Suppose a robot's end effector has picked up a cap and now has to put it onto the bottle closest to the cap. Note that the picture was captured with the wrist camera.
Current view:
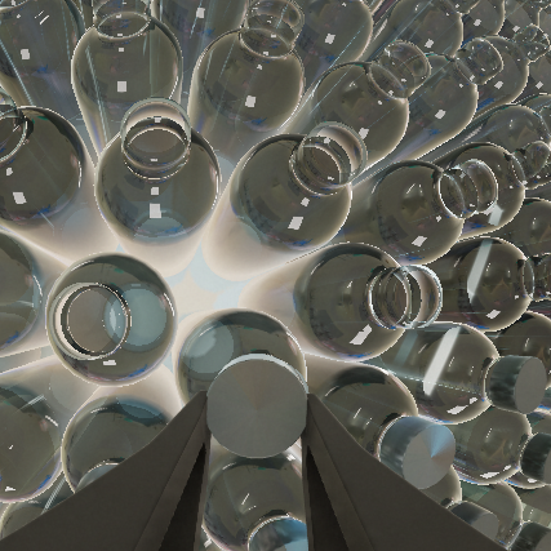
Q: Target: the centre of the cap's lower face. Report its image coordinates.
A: (257, 398)

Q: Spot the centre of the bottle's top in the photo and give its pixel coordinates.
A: (274, 398)

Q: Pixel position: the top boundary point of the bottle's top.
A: (274, 362)

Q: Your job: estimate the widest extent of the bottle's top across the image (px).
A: 74 px

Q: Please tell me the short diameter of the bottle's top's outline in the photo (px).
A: 69 px

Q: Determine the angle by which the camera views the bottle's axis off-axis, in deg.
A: 20°

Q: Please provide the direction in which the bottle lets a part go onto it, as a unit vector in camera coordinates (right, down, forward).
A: [-0.25, 0.10, 0.96]

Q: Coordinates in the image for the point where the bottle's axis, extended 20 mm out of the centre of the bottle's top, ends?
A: (293, 413)

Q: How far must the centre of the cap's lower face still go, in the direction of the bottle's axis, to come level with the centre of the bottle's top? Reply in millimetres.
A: 6.3 mm

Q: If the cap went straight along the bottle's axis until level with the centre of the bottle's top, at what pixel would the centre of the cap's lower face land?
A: (252, 394)

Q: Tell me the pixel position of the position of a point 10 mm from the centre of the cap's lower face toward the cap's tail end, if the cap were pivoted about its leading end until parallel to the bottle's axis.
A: (265, 405)

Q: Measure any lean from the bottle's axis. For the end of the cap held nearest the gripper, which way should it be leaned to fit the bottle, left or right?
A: right

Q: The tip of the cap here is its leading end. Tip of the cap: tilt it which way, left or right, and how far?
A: 13° to the left

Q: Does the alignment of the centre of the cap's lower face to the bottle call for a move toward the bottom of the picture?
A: Yes

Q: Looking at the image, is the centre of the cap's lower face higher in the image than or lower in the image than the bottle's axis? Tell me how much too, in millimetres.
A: Higher, 2.0 mm
